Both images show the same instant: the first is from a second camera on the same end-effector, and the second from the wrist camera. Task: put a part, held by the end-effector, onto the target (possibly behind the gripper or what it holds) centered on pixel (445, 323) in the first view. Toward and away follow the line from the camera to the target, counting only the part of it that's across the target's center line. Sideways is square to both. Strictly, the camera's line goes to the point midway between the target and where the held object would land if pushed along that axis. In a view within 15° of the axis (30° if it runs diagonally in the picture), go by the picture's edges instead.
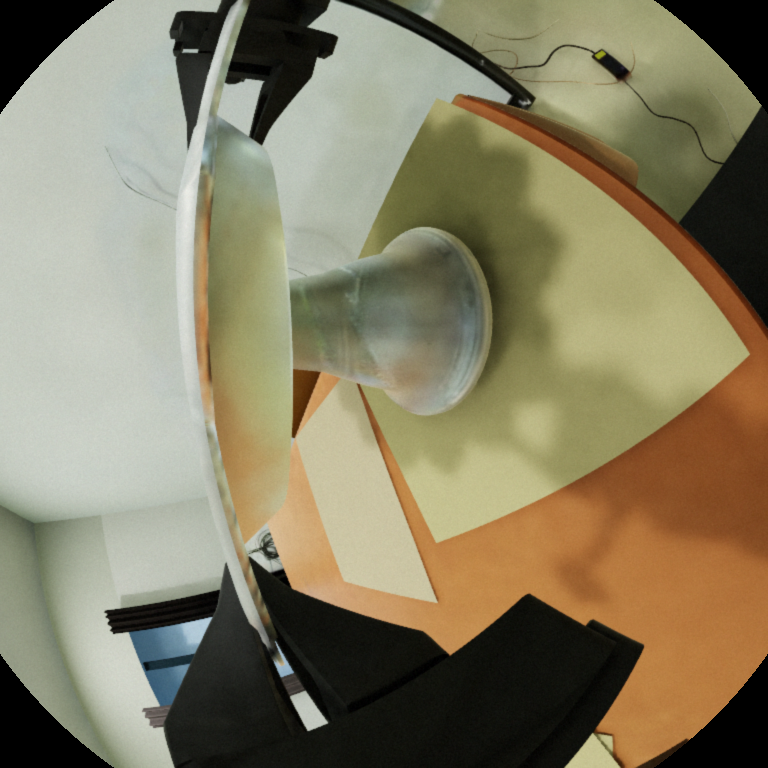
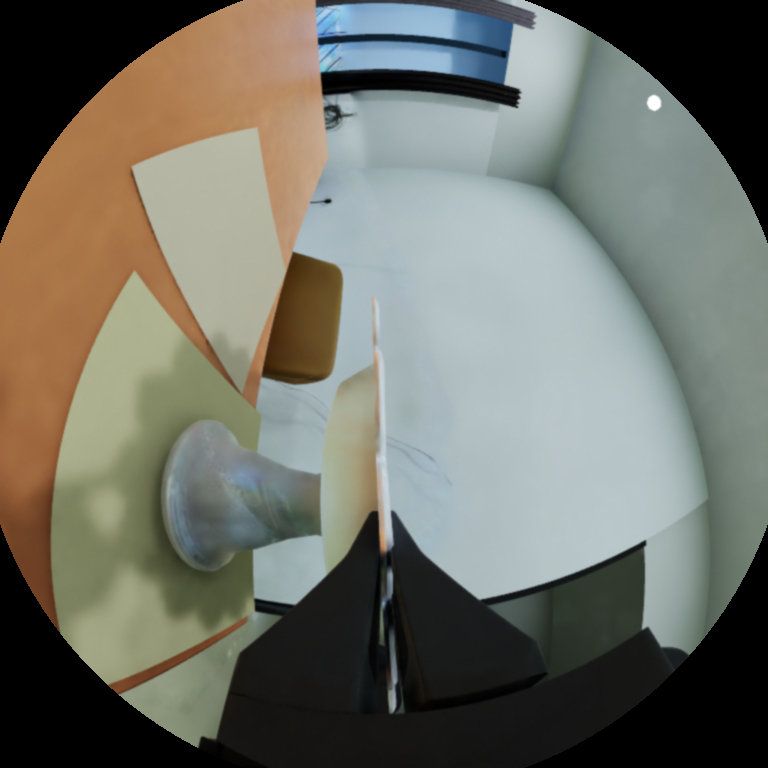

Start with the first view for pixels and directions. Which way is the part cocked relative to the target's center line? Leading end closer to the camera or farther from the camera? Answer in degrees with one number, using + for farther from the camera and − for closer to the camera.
-1
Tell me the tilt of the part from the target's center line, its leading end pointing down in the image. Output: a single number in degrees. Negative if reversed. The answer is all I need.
0
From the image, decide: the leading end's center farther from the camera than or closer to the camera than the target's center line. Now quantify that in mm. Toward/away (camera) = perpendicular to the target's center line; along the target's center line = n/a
18 mm farther
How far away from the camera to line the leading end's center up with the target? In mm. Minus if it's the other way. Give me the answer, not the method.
-18
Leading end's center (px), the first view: (418, 321)
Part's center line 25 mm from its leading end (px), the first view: (391, 321)
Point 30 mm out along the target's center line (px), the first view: (415, 323)
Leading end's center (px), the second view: (209, 495)
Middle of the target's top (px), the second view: (191, 504)
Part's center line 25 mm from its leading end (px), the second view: (232, 498)
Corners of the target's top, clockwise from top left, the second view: (135, 269), (262, 415), (255, 611), (78, 695)
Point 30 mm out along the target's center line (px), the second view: (217, 509)
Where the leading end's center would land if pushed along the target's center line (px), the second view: (200, 494)
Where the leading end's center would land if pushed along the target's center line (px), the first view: (430, 321)
